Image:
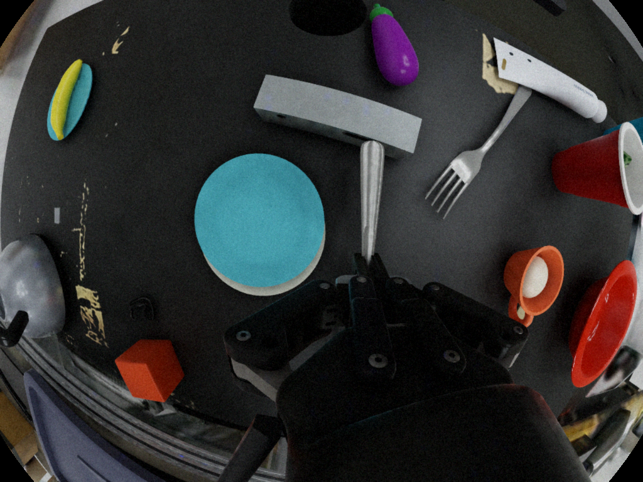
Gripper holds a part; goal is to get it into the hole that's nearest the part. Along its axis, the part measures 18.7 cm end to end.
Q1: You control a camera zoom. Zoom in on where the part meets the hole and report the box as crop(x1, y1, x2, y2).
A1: crop(310, 100, 440, 230)
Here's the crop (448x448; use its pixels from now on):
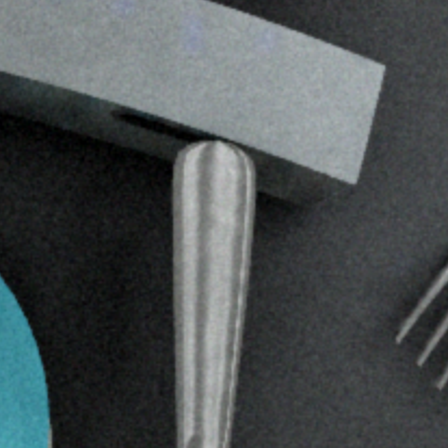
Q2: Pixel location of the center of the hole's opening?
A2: x=168, y=130
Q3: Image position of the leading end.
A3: x=215, y=141
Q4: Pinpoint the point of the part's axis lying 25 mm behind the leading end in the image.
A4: x=211, y=270
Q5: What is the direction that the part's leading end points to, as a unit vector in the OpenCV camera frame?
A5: [0.05, -0.99, -0.10]
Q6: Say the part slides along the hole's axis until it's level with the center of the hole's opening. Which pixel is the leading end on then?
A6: x=218, y=132
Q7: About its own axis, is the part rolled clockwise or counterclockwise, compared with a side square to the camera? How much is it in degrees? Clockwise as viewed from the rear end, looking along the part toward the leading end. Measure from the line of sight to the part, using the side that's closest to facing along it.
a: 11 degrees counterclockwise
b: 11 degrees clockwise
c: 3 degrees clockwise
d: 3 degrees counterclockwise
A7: b
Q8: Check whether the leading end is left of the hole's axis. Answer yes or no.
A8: no
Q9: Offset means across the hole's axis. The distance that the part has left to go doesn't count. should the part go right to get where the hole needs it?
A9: no
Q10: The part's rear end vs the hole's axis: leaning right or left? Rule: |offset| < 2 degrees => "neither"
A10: right
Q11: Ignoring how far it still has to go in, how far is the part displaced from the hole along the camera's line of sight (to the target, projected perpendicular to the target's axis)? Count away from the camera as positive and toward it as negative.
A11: -8.8 mm
